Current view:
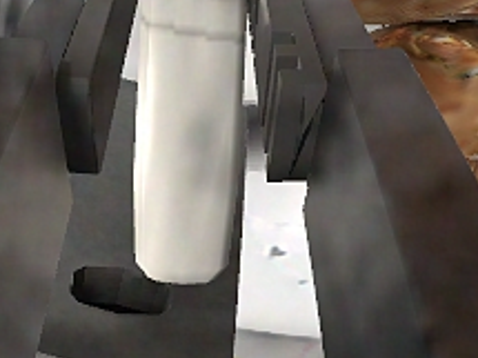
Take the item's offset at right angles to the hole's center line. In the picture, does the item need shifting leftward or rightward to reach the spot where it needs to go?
It needs shifting leftward.
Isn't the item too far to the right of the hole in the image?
Yes
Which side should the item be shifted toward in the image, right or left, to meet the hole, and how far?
Left, 11.5 mm
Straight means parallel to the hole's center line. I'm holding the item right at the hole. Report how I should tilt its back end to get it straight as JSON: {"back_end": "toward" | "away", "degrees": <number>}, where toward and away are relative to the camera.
{"back_end": "toward", "degrees": 14}
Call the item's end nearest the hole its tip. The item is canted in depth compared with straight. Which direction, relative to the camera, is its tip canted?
Toward the camera
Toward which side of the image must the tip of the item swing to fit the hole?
Left
